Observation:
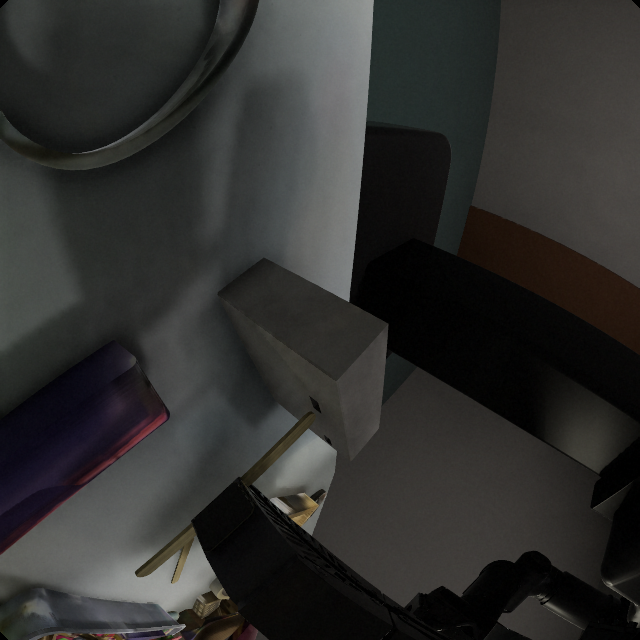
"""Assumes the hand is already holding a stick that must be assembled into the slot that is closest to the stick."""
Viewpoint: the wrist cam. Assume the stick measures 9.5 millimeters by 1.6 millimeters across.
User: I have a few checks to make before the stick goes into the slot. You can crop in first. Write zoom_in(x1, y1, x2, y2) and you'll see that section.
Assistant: zoom_in(260, 390, 360, 490)
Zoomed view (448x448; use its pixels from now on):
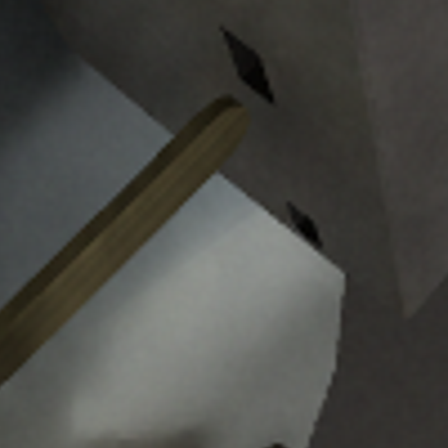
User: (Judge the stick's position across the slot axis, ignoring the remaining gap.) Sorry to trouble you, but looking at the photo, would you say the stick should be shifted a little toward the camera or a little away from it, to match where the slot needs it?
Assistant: away
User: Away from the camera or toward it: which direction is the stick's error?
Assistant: Toward the camera.
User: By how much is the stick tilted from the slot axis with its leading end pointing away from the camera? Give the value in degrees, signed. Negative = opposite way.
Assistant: 0
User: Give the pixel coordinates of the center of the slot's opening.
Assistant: x=249, y=68
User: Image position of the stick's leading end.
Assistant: x=242, y=106
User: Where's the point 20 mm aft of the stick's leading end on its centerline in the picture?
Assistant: x=94, y=256
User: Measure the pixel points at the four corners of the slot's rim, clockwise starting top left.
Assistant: x=220, y=25, x=259, y=55, x=276, y=107, x=240, y=79
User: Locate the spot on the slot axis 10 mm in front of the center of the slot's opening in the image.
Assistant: x=180, y=139
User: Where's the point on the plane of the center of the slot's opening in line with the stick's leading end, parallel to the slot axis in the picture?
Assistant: x=273, y=74
